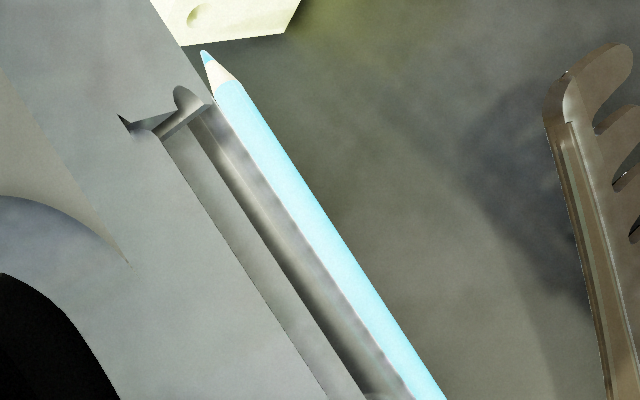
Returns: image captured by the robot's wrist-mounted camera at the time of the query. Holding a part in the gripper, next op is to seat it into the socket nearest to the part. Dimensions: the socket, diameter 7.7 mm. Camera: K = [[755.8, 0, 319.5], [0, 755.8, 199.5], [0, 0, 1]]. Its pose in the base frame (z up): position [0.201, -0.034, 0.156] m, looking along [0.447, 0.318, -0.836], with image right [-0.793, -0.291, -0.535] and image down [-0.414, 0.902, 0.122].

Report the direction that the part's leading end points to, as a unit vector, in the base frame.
[0.90, -0.38, -0.22]
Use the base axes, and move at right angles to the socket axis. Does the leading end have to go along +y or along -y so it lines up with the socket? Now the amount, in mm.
5.7 mm -y
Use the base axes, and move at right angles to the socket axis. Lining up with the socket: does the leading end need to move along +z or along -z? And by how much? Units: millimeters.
0.3 mm +z
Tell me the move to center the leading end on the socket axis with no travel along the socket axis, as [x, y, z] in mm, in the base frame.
[-2.2, -5.7, 0.3]
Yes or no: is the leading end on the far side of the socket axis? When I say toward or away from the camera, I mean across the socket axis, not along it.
Yes
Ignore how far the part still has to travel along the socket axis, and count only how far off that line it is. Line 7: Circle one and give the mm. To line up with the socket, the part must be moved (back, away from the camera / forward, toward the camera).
Forward, toward the camera, 3.0 mm
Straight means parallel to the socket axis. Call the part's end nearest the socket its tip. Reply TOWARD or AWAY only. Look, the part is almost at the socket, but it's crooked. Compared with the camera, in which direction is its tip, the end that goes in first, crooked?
AWAY
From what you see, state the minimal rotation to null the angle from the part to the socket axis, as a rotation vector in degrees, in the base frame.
[-5, -12, 2]
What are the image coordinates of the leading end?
[202, 51]
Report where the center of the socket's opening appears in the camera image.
[199, 15]
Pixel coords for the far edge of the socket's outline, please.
[205, 22]
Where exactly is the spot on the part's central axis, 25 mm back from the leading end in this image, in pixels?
[247, 121]
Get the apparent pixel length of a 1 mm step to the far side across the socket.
2.4
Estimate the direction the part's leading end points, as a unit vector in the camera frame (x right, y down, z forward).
[-0.49, -0.74, 0.46]
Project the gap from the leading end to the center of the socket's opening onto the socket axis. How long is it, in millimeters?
5.9 mm
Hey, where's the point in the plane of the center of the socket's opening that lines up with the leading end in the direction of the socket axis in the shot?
[188, 35]
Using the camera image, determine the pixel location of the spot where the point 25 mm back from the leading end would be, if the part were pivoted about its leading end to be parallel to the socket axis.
[264, 120]
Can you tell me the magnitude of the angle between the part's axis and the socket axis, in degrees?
13
